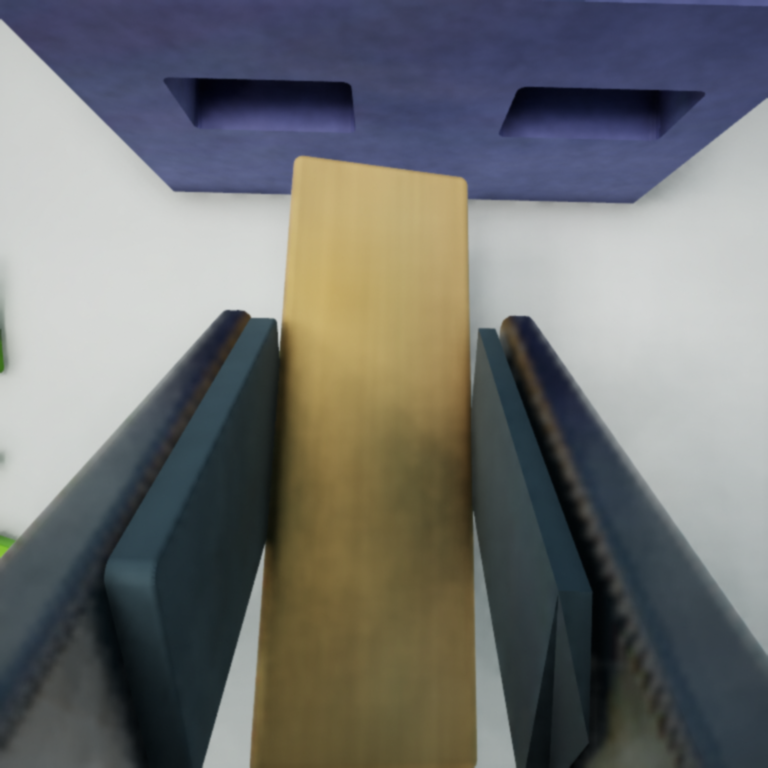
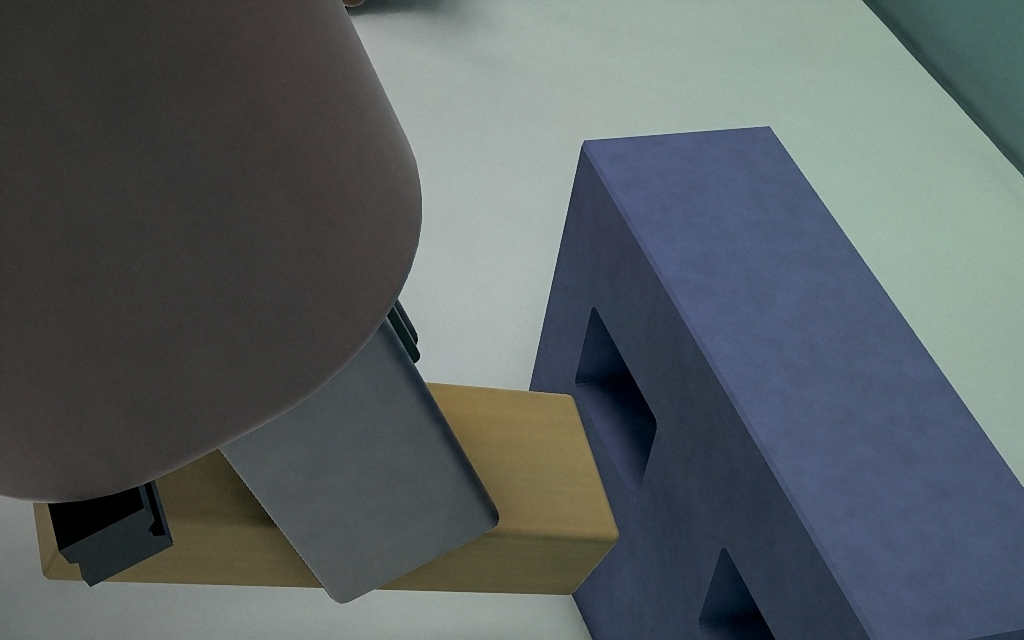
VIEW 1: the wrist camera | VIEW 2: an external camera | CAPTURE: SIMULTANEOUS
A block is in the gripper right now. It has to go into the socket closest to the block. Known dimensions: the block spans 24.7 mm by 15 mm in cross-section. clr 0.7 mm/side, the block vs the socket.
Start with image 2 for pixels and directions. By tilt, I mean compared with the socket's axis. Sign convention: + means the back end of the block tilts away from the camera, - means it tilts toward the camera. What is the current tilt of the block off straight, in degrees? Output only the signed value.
-11

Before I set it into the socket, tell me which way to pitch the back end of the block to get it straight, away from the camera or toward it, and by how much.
Away from the camera by 11°

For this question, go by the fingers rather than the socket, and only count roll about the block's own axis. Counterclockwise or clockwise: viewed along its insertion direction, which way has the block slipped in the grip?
It has slipped clockwise in the grip.

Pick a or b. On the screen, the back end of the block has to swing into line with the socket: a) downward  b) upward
a

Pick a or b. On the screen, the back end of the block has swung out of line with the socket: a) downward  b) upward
b

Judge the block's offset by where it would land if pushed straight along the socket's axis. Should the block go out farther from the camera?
Yes

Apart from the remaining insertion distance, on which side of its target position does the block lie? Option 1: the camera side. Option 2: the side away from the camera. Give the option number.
1

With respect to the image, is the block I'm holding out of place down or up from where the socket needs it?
down

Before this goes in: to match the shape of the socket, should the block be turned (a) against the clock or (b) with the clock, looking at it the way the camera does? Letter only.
a
